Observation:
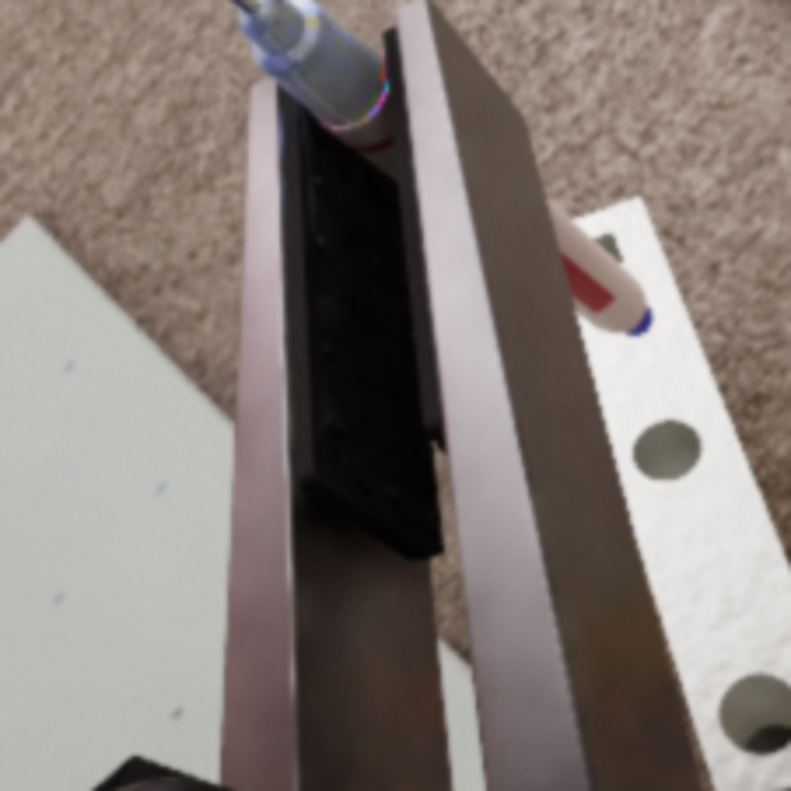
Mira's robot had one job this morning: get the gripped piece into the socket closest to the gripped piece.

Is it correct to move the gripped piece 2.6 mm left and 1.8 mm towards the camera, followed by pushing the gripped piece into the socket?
Not yet. Tilt the gripped piece's rear end 14° right and 16° away from the camera, pivoting on its leading end. Then make that move, and push it straight in.
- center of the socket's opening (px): [667, 450]
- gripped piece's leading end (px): [637, 320]
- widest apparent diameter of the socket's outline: 71 px
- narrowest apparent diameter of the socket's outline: 60 px
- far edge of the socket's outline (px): [657, 422]
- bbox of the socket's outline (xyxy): [632, 420, 702, 481]
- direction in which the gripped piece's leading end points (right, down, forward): [0.41, 0.27, 0.87]
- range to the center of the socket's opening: 24.4 cm
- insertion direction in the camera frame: [0.25, 0.58, 0.77]
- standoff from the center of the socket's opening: 40.1 mm
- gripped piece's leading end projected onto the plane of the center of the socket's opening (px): [676, 438]
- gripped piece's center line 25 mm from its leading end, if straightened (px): [605, 226]
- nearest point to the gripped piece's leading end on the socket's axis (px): [625, 332]
